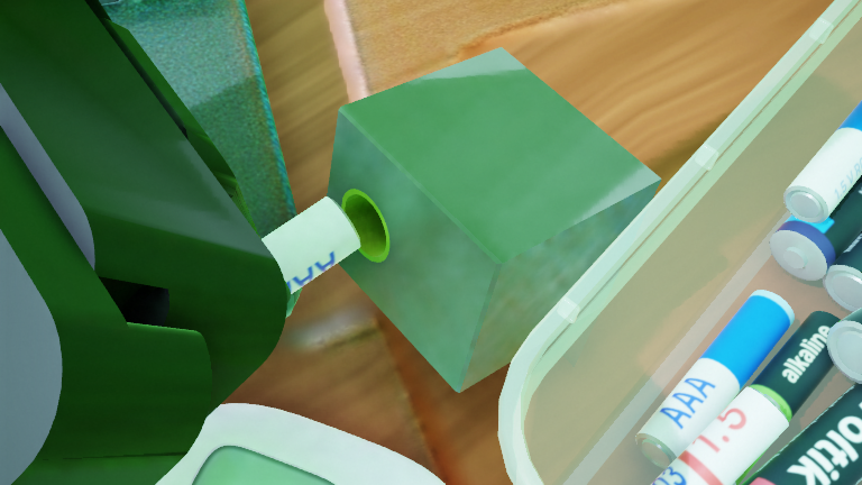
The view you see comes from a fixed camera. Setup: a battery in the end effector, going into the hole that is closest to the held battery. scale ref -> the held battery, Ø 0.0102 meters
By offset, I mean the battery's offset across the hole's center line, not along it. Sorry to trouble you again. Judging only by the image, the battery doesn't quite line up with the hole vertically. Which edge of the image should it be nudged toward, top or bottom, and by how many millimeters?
Bottom, 2.2 mm
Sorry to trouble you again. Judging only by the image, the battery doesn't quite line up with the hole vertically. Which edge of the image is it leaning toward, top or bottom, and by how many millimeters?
Top, 2.2 mm
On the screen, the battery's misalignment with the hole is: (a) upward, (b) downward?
(a) upward
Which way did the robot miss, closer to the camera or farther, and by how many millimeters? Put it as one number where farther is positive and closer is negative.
-0.9 mm
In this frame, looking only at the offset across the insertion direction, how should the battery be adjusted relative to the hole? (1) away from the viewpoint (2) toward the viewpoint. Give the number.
1
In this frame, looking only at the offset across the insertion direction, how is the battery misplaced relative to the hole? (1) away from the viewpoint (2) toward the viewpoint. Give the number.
2
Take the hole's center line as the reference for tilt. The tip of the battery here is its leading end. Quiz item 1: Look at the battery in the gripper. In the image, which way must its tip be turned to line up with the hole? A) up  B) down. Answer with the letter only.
B
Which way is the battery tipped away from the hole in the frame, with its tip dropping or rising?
rising
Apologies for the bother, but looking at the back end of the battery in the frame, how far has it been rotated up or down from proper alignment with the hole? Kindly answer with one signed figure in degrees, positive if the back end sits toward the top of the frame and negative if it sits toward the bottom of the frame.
-9°
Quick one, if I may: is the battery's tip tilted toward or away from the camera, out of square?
Toward
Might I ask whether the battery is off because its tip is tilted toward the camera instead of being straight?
Yes
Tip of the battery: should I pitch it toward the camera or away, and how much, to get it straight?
Away, 19°
